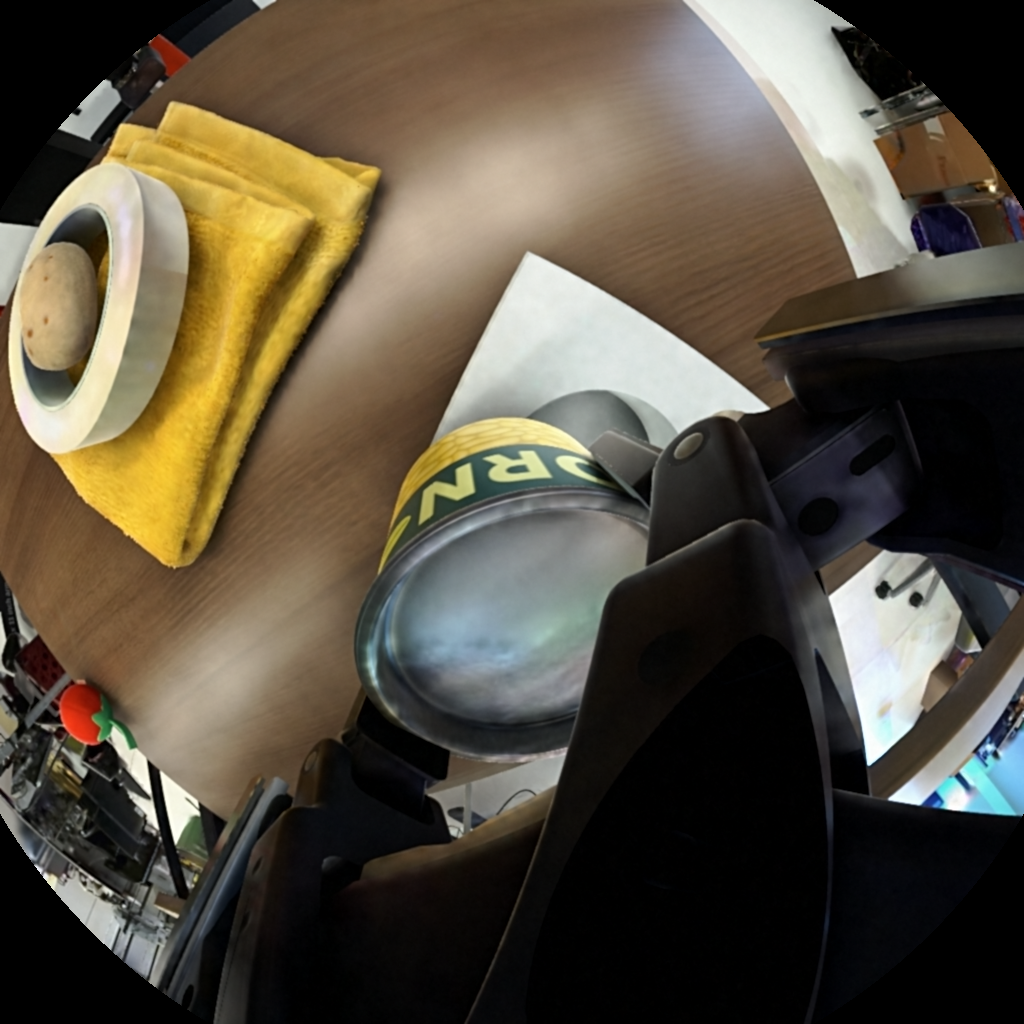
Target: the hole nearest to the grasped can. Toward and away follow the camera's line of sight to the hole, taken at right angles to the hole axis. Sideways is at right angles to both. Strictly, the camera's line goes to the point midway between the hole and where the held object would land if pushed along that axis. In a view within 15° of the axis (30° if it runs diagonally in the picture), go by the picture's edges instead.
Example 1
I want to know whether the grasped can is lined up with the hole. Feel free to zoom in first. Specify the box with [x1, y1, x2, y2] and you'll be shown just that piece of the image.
[200, 180, 760, 740]
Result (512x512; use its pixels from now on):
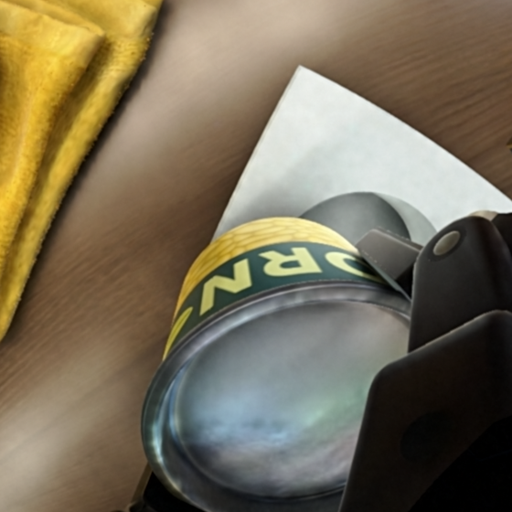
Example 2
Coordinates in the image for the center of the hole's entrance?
(362, 289)
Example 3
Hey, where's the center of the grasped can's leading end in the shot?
(279, 315)
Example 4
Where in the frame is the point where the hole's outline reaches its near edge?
(325, 199)
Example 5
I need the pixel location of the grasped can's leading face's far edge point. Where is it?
(315, 384)
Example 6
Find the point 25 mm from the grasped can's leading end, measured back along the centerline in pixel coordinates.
(291, 358)
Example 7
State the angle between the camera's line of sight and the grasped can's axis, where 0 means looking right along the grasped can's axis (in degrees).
28°
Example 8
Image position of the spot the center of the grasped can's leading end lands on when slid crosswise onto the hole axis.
(365, 293)
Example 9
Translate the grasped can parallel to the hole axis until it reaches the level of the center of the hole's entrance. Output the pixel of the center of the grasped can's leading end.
(278, 311)
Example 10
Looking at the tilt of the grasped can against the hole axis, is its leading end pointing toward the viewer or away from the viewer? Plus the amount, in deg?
Toward, 6°
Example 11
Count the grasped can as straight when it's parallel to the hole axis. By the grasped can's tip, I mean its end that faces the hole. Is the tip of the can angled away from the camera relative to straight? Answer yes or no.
no
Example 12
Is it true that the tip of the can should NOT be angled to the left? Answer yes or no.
yes
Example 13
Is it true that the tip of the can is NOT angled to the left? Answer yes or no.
no
